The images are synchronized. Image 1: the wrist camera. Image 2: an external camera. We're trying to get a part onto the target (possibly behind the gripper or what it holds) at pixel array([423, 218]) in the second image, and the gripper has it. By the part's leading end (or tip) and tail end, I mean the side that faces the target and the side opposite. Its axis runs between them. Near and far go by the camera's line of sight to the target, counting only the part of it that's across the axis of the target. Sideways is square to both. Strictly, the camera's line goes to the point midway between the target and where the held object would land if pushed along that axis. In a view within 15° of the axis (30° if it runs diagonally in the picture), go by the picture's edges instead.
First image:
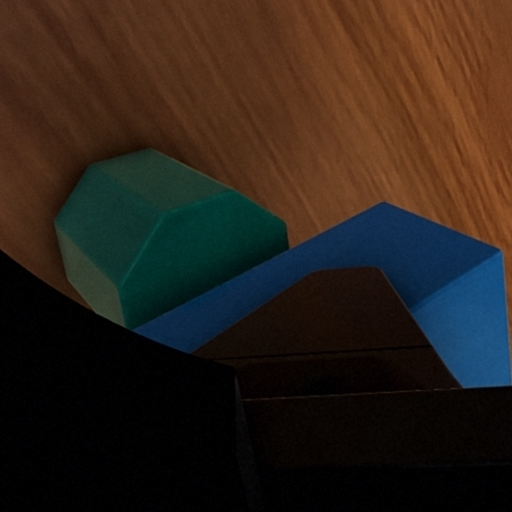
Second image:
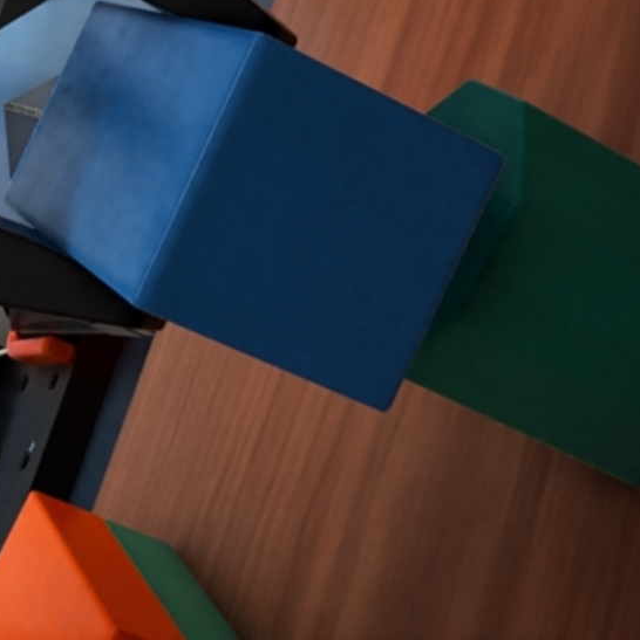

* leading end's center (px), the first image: (270, 331)
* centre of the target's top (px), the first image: (214, 288)
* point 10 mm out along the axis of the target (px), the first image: (241, 308)
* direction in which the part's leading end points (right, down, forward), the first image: [-0.57, -0.22, 0.79]
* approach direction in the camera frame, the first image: [-0.56, -0.20, 0.80]
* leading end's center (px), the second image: (333, 232)
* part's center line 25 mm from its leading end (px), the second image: (144, 144)
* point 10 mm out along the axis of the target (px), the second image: (354, 184)
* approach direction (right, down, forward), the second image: [0.84, 0.42, 0.35]
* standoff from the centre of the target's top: 11.5 mm
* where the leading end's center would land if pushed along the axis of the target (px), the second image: (413, 272)
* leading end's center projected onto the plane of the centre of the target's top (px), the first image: (238, 306)

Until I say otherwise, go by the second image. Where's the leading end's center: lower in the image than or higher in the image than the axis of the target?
lower

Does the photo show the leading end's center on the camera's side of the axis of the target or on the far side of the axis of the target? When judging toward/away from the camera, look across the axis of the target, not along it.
camera's side

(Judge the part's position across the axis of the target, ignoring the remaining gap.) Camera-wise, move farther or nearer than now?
Farther

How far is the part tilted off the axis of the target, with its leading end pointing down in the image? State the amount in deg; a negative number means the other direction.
-1.2

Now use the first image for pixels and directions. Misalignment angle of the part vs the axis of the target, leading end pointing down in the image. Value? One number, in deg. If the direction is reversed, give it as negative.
-0.5

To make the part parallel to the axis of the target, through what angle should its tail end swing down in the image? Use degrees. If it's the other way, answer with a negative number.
-0.5
